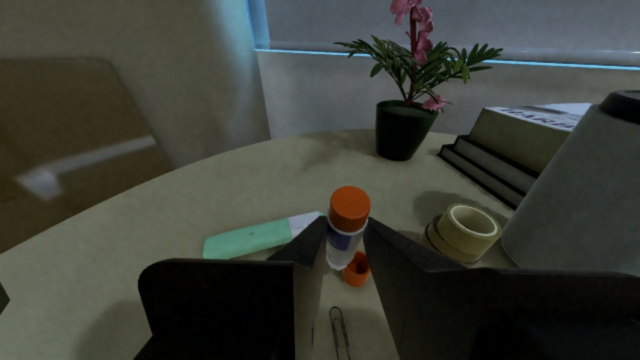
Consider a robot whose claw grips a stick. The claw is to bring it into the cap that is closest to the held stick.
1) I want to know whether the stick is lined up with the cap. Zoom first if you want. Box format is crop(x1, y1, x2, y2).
crop(300, 180, 420, 300)
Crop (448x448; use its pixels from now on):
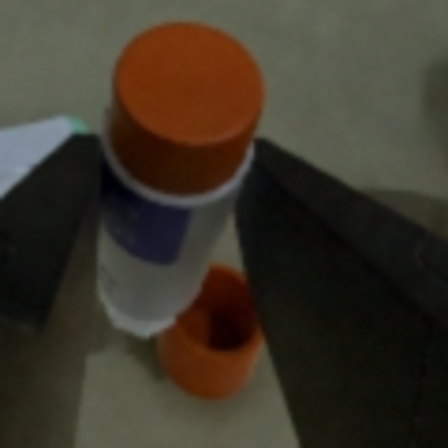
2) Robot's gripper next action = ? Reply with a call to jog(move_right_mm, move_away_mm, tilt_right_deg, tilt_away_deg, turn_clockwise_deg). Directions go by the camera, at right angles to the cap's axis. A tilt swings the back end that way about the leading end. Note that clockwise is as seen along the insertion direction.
jog(15.4, 5.4, -3, 13, 0)
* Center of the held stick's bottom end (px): (141, 293)
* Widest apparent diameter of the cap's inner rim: 93 px
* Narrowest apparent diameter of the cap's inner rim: 77 px
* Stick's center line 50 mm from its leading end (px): (165, 183)
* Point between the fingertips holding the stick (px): (156, 168)
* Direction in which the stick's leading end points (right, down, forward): [0.00, 0.65, 0.76]
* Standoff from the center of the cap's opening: 6.0 mm
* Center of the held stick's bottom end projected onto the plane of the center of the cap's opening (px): (138, 309)
